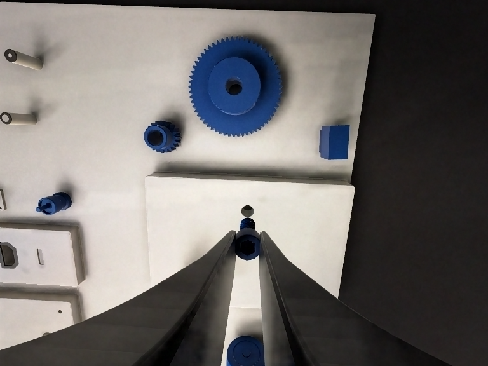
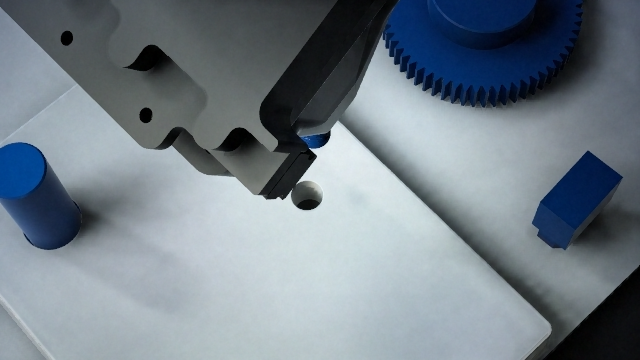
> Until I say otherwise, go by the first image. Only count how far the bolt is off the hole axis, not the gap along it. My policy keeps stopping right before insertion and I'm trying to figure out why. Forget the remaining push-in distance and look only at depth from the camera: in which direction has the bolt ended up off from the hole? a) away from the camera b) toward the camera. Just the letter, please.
b
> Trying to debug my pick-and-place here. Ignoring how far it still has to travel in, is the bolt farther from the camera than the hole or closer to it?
Closer
